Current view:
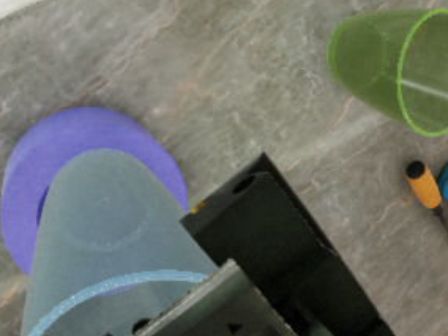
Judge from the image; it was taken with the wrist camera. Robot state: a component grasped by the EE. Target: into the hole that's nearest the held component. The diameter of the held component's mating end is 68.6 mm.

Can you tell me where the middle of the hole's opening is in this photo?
(96, 218)
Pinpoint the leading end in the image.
(103, 201)
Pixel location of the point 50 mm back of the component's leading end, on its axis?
(113, 244)
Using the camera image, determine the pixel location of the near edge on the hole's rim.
(77, 165)
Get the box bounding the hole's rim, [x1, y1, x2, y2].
[37, 162, 154, 269]
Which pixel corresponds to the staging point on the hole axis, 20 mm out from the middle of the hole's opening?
(101, 234)
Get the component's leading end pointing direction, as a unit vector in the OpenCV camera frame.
[-0.24, -0.37, 0.90]
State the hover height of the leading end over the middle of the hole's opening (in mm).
3.7 mm
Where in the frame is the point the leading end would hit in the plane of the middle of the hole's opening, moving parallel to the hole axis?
(102, 198)
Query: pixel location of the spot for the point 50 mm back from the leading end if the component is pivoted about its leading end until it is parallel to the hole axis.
(119, 242)
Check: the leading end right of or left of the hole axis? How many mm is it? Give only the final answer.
right, 7.0 mm
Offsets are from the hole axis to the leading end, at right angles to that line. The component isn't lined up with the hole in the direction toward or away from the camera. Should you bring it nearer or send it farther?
Farther
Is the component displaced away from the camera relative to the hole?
No
